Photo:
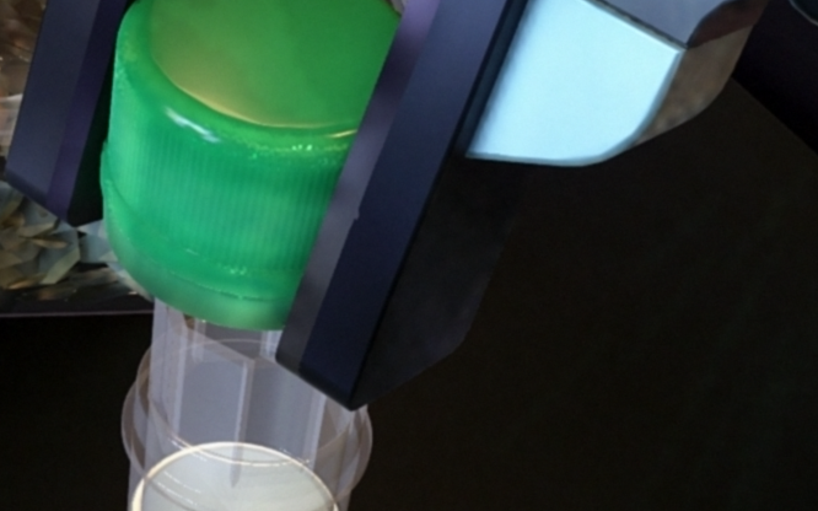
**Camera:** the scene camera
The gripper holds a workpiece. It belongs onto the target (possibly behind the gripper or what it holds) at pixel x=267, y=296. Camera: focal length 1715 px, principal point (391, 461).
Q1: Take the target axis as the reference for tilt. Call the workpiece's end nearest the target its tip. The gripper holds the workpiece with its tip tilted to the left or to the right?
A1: The tip is tilted to the left.

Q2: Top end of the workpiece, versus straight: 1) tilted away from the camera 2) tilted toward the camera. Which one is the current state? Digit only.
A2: 2

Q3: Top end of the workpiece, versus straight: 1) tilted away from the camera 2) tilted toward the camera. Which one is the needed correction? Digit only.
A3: 1

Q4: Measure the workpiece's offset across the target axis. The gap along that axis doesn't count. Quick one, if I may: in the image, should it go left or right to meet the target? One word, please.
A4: right

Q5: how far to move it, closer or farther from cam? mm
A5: farther, 7.3 mm

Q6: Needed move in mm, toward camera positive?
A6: -7.3 mm
